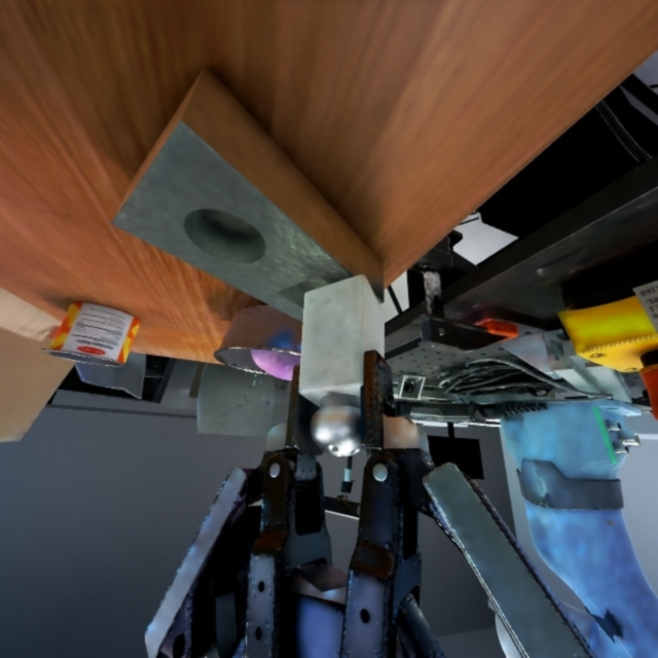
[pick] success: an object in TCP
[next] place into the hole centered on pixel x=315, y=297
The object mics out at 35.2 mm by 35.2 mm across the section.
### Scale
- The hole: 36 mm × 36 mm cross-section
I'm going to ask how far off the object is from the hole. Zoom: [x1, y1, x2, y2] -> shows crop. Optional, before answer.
[160, 190, 490, 520]
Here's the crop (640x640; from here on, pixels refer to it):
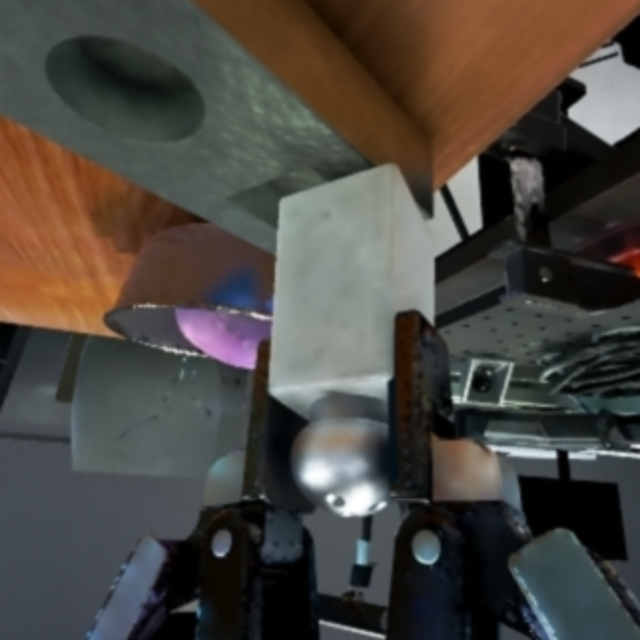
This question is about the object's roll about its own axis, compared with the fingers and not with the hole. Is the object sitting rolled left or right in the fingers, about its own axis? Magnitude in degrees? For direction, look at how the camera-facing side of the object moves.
2° right
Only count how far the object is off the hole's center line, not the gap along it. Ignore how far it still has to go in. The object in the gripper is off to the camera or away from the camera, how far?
To the camera, 16.2 mm.
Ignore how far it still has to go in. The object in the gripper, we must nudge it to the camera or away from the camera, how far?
Away from the camera, 16.2 mm.
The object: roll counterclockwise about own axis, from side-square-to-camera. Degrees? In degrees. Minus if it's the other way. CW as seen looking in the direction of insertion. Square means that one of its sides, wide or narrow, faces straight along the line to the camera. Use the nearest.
25
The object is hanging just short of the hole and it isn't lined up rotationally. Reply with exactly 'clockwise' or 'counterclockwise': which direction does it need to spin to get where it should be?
counterclockwise
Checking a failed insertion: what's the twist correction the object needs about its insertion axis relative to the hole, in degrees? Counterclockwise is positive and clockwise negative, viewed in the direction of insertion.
10°
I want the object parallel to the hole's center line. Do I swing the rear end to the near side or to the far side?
Far side
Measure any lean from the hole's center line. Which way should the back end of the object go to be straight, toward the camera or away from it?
Away from the camera, by 15°.
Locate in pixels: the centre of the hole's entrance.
(300,207)
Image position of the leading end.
(359,220)
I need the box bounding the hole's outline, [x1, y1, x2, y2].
[223, 165, 375, 239]
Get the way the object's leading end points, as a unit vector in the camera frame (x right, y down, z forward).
[0.07, -0.81, 0.59]
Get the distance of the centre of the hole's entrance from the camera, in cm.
16.4 cm
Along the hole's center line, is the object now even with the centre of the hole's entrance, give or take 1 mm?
No
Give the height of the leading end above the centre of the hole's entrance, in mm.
11.1
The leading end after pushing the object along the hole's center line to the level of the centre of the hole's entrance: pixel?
(361,187)
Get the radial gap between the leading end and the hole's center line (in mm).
24.9
